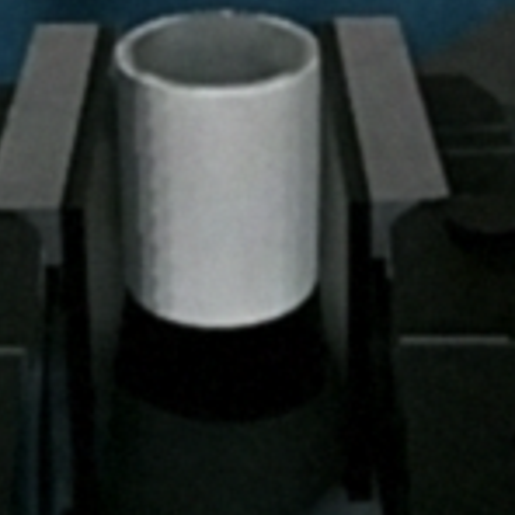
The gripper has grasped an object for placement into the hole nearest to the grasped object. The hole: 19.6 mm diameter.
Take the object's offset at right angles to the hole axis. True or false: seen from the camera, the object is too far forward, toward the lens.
True
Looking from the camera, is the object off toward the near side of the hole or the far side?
Near side
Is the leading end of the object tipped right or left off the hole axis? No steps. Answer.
Right
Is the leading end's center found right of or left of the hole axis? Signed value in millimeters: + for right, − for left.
0
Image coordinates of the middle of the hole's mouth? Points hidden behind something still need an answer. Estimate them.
[214, 350]
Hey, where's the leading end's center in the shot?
[220, 278]
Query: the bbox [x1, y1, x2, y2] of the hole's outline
[97, 286, 329, 421]
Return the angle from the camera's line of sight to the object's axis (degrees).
60 degrees
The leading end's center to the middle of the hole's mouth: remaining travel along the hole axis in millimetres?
8 mm
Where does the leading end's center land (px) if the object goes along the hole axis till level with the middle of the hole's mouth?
[210, 361]
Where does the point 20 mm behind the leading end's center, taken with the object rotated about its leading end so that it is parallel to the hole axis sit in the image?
[249, 58]
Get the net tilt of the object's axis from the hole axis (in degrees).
7 degrees
